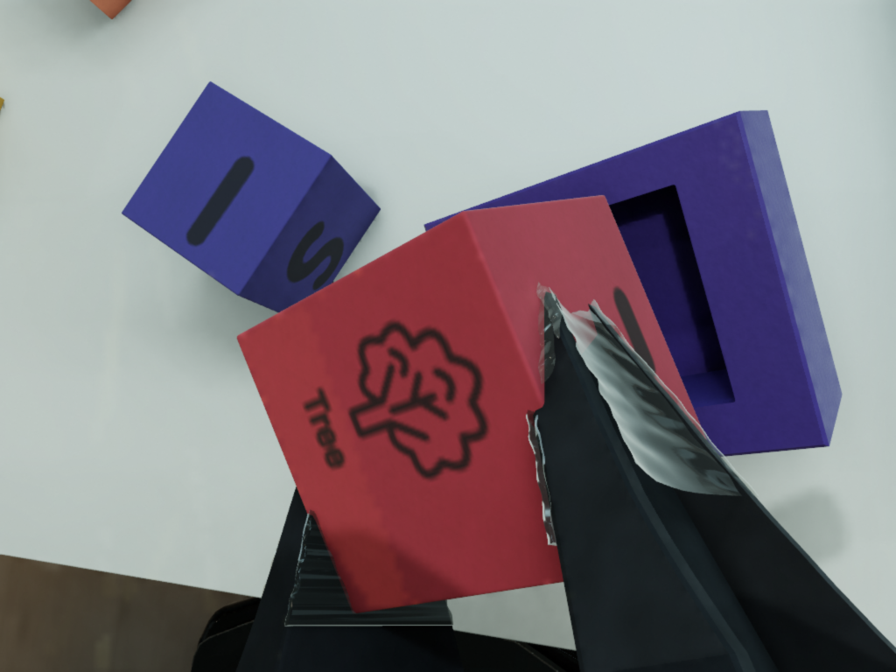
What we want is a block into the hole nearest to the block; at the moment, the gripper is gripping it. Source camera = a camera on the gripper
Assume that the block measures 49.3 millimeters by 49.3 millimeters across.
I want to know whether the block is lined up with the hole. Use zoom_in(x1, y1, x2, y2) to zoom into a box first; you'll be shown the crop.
zoom_in(320, 60, 830, 570)
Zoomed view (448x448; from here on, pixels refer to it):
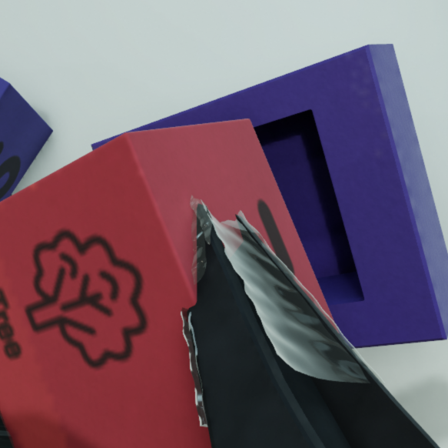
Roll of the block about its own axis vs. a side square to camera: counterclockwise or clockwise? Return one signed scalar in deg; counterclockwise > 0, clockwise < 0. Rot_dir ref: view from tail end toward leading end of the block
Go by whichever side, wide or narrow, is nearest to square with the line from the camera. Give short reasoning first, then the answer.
Across its leading end, its midline runs from (155, 164) to (238, 365)
Square to the camera, that would run from (145, 170) to (249, 361)
So it's rolled about 7° clockwise
Answer: -7
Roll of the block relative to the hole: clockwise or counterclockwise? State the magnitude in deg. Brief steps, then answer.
Across its leading end, its midline runs from (155, 164) to (238, 365)
Matched to the hole, that would run from (167, 159) to (225, 367)
So it's rolled about 8° counterclockwise
Answer: Counterclockwise, 8°
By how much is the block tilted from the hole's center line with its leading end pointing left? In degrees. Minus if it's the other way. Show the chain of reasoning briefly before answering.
Leading end at (196, 264)
30 mm back along its center line: (128, 300)
If it were straight, that would be at (131, 309)
The difference has a component of 2.8 px left
At about 4.71 px/mm, that's 2.8 / 4.71 = 0.6 mm
Its tail end leans asin(0.6 / 30) = 1° that way, so its leading end points right
Answer: -1
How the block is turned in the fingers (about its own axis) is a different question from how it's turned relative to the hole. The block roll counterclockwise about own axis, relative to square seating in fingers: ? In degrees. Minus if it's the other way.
-6
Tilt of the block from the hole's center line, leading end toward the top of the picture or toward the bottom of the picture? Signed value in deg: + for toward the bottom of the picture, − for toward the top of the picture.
3
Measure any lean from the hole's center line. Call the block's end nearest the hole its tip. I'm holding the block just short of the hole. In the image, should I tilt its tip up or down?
Up
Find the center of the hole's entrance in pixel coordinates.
(246, 226)
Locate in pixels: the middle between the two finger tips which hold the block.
(108, 247)
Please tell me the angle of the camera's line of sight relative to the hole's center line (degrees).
25°
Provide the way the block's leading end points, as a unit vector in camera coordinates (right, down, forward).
[0.54, -0.20, 0.82]
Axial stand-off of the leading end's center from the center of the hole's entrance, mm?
33.9 mm
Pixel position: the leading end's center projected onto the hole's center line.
(194, 262)
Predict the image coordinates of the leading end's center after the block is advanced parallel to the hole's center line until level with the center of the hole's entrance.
(248, 228)
